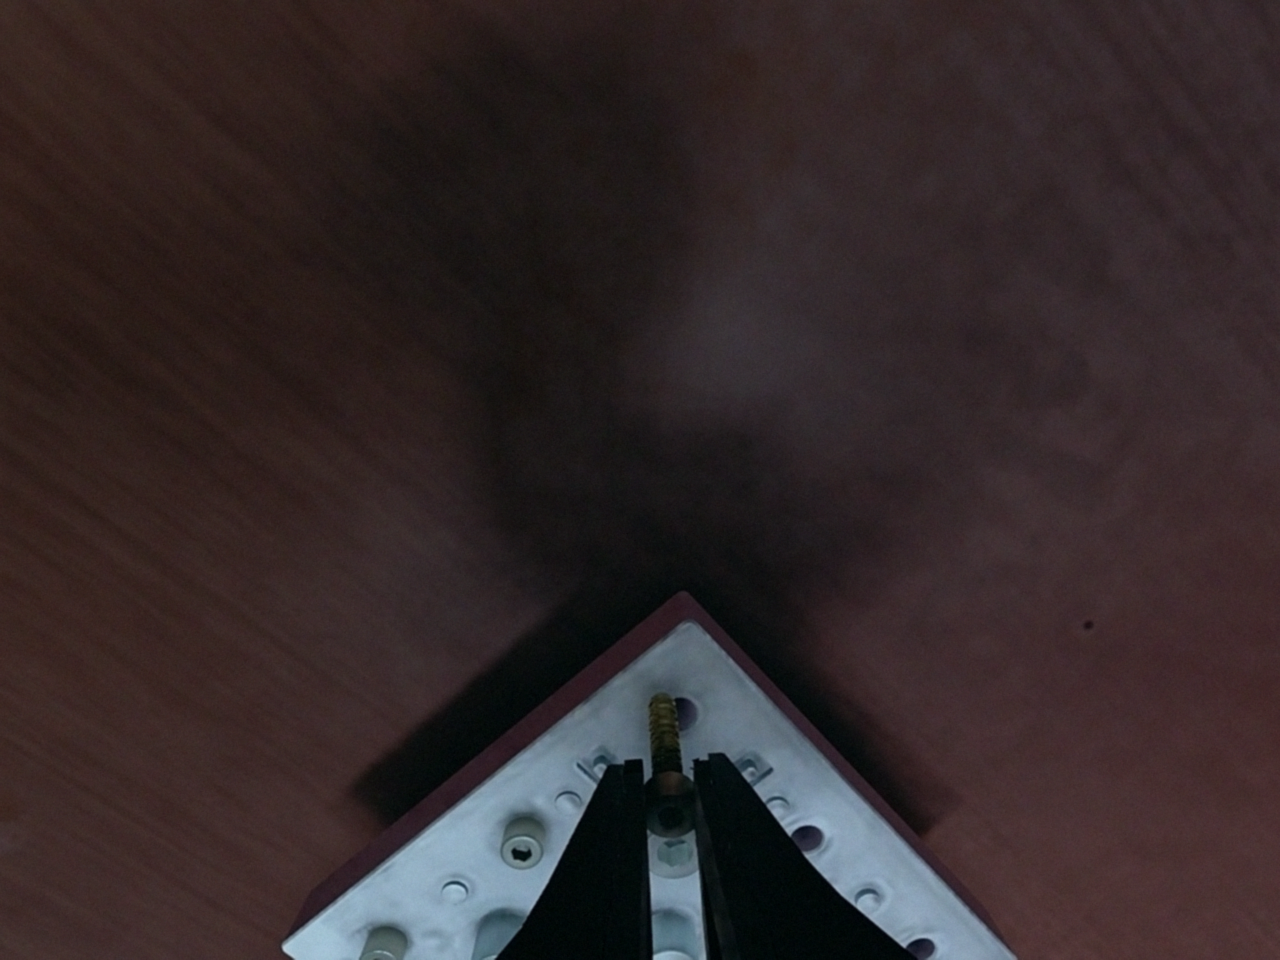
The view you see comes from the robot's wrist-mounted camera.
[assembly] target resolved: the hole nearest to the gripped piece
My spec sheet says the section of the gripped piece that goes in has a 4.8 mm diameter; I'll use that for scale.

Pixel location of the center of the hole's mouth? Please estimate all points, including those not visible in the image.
(679, 714)
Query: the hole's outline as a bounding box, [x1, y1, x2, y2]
[661, 698, 696, 729]
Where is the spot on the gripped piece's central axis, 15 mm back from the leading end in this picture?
(666, 765)
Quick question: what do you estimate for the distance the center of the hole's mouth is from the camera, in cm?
12.1 cm
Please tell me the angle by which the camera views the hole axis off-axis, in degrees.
37 degrees
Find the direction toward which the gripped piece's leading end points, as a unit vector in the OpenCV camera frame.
[-0.02, -0.33, 0.94]
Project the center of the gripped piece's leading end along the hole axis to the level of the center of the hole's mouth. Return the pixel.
(660, 693)
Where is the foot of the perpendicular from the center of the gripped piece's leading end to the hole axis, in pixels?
(680, 720)
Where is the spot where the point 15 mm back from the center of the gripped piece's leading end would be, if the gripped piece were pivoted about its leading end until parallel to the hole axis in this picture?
(667, 759)
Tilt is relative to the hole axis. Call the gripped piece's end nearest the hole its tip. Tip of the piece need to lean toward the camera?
No
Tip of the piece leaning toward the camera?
Yes
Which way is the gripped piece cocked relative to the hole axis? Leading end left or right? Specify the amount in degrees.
right, 1 degree
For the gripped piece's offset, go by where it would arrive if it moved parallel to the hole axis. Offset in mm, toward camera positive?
4.8 mm
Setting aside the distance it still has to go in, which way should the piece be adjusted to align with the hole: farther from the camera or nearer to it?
Farther
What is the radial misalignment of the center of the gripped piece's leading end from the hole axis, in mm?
5.6 mm
